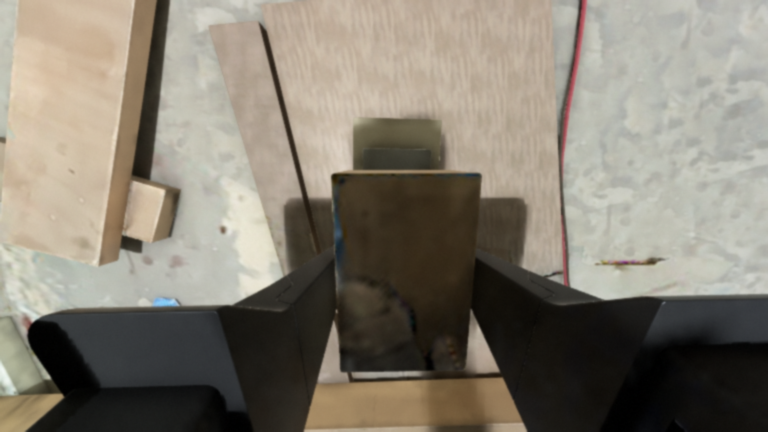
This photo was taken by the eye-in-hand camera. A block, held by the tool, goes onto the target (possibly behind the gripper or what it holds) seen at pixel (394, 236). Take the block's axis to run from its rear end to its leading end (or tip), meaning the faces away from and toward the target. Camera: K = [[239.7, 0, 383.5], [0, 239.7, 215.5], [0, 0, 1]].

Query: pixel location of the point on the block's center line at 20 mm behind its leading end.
(400,263)

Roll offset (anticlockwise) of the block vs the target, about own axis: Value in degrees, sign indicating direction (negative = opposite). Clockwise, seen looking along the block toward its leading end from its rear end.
1

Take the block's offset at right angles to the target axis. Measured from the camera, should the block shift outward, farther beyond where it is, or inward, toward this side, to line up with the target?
Outward

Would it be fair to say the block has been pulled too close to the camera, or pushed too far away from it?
pulled

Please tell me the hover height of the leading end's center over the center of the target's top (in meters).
0.032

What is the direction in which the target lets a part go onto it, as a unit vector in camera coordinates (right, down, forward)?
[-0.01, -0.20, 0.98]

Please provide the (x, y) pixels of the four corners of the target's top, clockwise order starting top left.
(362,147), (432,148), (422,313), (361,312)

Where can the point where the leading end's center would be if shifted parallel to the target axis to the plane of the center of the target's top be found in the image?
(394,231)

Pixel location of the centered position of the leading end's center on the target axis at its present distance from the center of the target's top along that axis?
(397,253)

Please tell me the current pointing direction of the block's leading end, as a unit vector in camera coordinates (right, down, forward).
[-0.02, -0.21, 0.98]

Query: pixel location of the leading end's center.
(397,247)
